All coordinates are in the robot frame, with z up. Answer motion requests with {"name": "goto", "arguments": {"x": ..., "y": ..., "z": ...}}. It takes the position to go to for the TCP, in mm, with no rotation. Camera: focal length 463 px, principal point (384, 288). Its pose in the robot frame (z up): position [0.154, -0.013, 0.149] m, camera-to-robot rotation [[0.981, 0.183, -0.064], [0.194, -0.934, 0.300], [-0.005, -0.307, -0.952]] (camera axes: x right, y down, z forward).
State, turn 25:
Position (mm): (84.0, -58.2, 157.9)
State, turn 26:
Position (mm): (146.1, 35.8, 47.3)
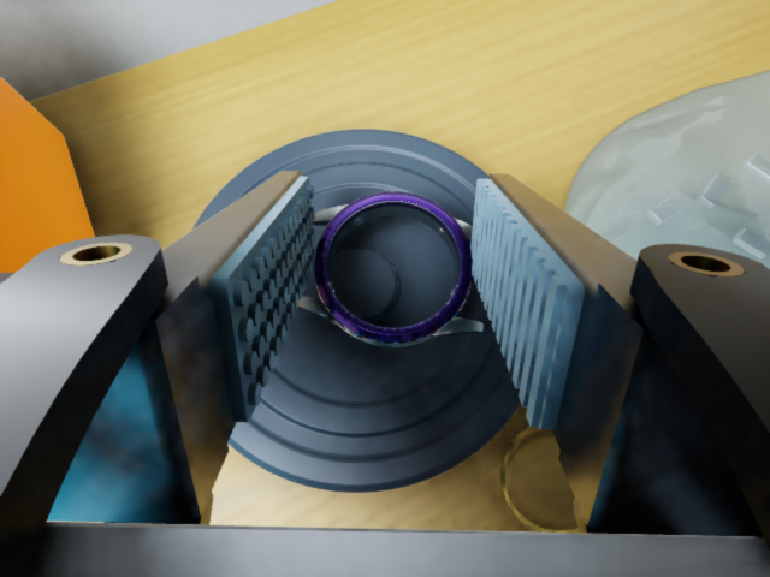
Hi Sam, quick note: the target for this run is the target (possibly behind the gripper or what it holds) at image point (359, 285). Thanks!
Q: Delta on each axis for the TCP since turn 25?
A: (62.1, 94.0, -110.6)
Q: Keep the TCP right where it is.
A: {"name": "goto", "arguments": {"x": 146.1, "y": 35.8, "z": 47.3}}
